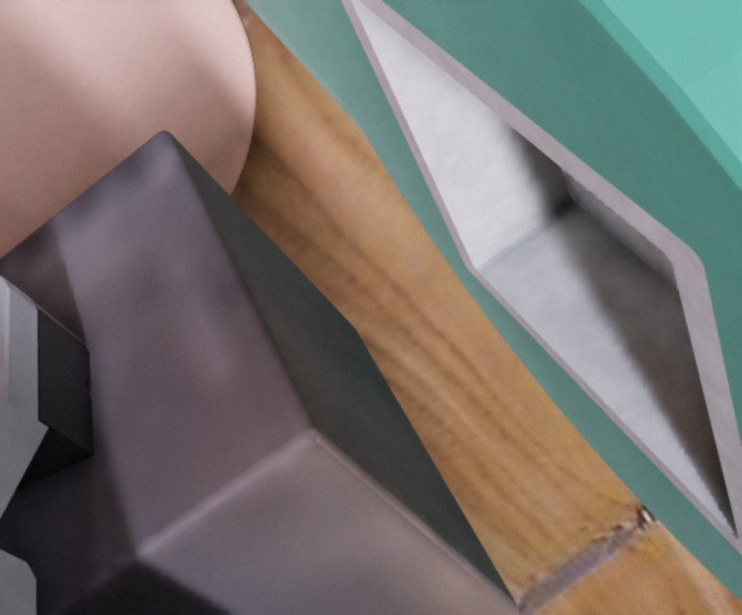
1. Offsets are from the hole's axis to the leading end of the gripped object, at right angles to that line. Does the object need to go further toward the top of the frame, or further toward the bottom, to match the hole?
Further toward the bottom

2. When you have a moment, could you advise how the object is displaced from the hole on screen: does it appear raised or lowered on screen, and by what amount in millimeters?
Raised, 4 mm

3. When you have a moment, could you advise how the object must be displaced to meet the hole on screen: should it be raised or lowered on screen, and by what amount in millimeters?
Lowered, 4 mm

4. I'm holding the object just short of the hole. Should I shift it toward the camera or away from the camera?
I should shift it toward the camera.

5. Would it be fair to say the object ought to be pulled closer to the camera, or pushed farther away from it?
pulled

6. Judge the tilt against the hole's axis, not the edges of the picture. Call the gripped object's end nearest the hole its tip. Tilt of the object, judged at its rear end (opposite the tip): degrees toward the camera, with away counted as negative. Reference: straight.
-9°

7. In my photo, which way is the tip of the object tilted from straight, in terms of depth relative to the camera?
Toward the camera

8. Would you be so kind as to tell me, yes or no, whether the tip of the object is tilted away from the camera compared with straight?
No
